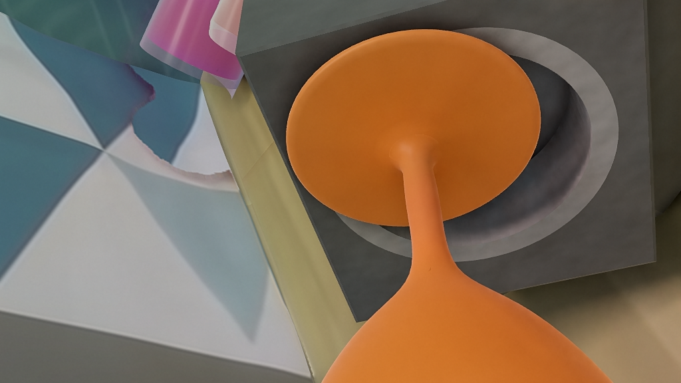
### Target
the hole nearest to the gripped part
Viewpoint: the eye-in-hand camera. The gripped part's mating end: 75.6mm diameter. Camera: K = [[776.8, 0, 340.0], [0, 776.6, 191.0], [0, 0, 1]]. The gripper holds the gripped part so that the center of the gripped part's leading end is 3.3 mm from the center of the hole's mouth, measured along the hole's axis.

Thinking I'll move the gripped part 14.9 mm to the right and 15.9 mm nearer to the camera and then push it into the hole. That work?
No. That move goes the wrong way. Tilt the gripped part's back end 3° nearer to the camera, pivoting on its leading end. Shift the gripped part 14.9 mm to the right and 15.9 mm further from the camera. Then slide it straight in.

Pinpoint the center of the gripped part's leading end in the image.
(412, 135)

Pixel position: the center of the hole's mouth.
(466, 159)

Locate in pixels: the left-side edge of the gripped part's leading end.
(290, 159)

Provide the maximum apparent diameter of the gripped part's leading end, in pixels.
255 px

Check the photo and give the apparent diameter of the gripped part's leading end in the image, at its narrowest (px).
191 px

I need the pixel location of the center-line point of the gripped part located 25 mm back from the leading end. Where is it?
(421, 194)

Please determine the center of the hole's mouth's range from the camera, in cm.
24.7 cm

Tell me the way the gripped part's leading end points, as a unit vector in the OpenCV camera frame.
[-0.04, -0.70, 0.71]

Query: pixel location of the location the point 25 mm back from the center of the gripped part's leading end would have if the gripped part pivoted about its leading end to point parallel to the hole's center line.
(420, 191)

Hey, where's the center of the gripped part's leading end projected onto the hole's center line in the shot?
(467, 166)

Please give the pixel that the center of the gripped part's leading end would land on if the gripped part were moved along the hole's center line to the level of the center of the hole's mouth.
(411, 129)
